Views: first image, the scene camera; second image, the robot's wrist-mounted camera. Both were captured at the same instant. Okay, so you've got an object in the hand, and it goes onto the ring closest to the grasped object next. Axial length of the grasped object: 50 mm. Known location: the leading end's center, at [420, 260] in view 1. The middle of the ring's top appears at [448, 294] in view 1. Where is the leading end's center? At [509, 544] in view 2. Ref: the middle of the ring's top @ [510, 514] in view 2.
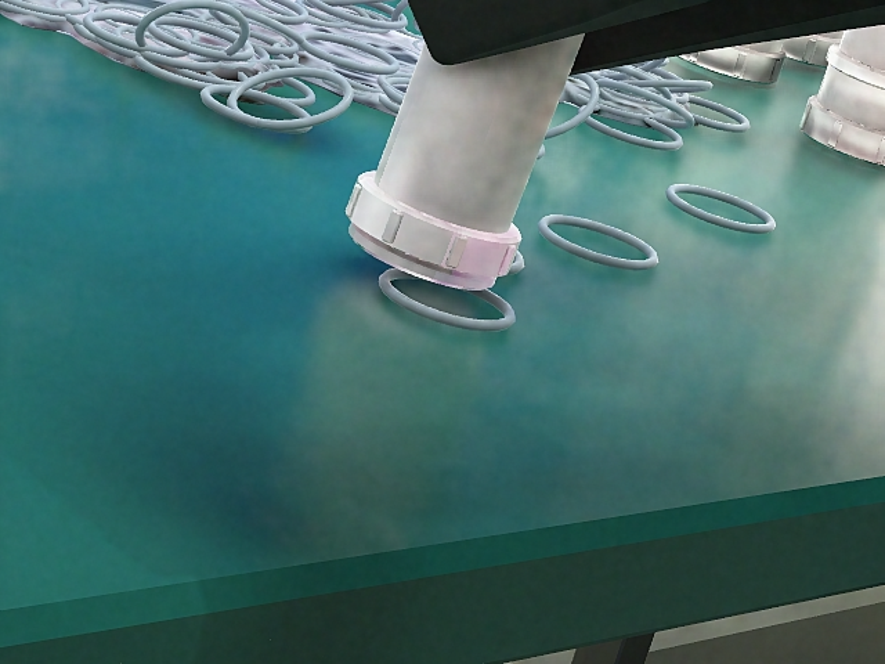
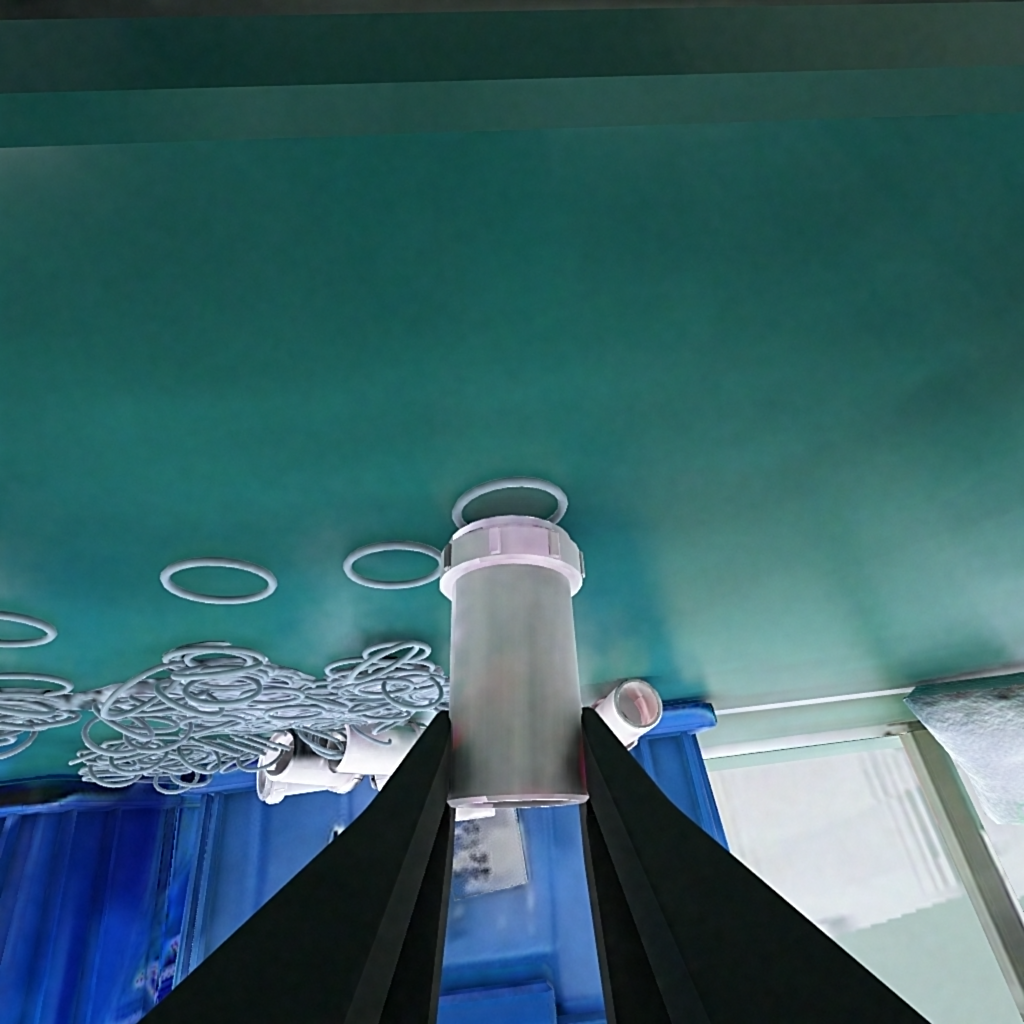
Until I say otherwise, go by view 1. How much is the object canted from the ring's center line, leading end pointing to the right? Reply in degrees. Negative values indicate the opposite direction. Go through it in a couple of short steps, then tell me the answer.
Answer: Leading end at [420, 260]
30 mm back along its center line: [481, 98]
If it were straight, that would be at [470, 96]
The difference has a component of 11.2 px to the right
At about 5.93 px/mm, that's 11.2 / 5.93 = 1.9 mm
Its back end leans asin(1.9 / 30) = 4° that way, so its leading end points to the left
Answer: -4
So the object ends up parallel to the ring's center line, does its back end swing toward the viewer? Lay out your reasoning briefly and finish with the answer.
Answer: If it were straight, the object would be seen about 74° from end-on
It's seen about 77° from end-on
Its back end leans 77 - 74 = 3° away from the viewer, so its leading end points toward the viewer
Answer: Yes
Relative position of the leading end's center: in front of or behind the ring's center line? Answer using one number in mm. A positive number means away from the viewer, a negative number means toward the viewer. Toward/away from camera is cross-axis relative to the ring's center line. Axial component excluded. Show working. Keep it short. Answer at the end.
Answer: View 1: leading end at [420, 260], ring at [448, 294]
View 2: leading end at [509, 544], ring at [510, 514]
Let g be the gap along the axis, d the offset away from view 1's camera, and s the offset to the right in view 1
s ≈ -6.4 mm
In view 1 it looks 4.1 mm out along the axis: 0.96 g + 0.29 d = 4.1
In view 2 it looks -1.0 mm across the axis (right is positive): -0.84 d - 0.55 s = -1.0
Solving: g = 2.6 mm, d = 5.4 mm
Answer: 5.4
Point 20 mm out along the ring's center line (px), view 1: [482, 185]
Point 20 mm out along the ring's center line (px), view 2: [522, 605]
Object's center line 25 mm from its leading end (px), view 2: [513, 657]
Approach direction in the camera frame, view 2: [-0.11, -0.86, 0.50]
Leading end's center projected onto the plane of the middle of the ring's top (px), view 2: [508, 533]
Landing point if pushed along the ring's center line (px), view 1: [415, 274]
